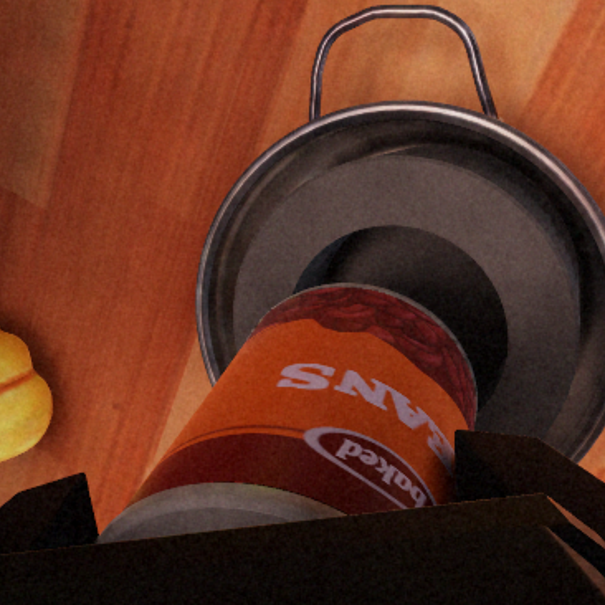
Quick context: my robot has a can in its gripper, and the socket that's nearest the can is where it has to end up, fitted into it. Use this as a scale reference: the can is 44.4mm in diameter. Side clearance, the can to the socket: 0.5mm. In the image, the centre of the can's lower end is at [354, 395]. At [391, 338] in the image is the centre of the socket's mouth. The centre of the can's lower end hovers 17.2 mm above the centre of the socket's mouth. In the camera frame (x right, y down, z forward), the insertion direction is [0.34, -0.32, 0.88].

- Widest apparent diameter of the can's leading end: 241 px
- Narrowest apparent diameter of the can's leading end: 206 px
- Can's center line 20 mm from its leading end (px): [332, 454]
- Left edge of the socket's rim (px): [286, 327]
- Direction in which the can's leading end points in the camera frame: [0.24, -0.45, 0.86]
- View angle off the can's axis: 30.7 deg
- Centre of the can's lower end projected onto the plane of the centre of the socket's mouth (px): [377, 366]
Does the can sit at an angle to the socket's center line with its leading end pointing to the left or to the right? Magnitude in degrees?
Left, 5.8 deg
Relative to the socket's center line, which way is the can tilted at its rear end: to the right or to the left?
Right
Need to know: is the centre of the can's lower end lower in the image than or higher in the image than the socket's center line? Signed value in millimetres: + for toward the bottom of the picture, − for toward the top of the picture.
6.2
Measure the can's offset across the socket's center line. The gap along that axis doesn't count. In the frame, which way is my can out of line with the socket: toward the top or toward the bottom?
bottom
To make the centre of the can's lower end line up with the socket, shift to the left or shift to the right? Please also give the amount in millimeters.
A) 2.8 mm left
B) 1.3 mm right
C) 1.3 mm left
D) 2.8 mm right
D
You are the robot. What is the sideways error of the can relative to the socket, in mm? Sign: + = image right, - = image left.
-2.8 mm
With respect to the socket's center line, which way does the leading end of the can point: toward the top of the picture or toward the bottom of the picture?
Up
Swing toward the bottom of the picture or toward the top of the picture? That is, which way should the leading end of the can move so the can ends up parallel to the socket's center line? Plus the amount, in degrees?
Down, 7.3 deg
